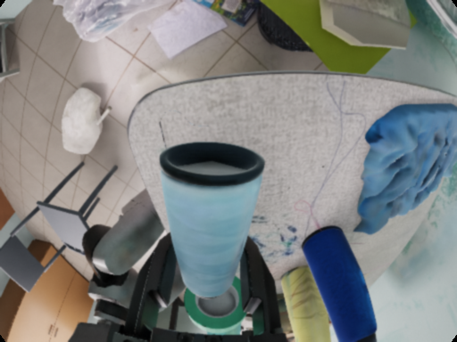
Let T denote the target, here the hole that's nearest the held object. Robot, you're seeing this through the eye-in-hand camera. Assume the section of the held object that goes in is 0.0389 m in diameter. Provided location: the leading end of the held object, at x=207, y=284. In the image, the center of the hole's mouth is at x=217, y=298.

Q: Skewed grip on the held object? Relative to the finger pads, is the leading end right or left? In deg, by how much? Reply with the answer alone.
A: 0°

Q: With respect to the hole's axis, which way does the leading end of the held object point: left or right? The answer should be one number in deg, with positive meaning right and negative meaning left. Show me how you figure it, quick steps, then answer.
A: Leading end at x=207, y=284
50 mm back along its center line: x=208, y=242
If it were straight, that would be at x=205, y=251
The difference has a component of 3.0 px right
At about 1.63 px/mm, that's 3.0 / 1.63 = 1.8 mm
Its back end leans asin(1.8 / 50) = 2° that way, so its leading end points left
Answer: -2

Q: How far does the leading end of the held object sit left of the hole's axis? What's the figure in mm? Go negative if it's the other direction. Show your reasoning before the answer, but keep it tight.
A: Leading end at x=207, y=284, hole at x=217, y=298
Gap along the axis ≈ 42.3 mm
Pushed straight in, it lands at x=209, y=301
Its miss has a component of 8.0 px left
Scale that way ≈ 1.03 px/mm
Offset = 8.0 / 1.03 = 7.8 mm
Answer: 7.8

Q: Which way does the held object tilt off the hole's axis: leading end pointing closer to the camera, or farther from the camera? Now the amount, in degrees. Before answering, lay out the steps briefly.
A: If it were straight, the held object would be seen about 24° from end-on
It's seen about 33° from end-on
Its back end leans 33 - 24 = 9° farther from the camera, so its leading end points closer to the camera
Answer: 9° closer
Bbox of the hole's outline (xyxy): [196, 281, 237, 316]
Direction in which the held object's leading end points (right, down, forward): [-0.08, 0.92, 0.39]
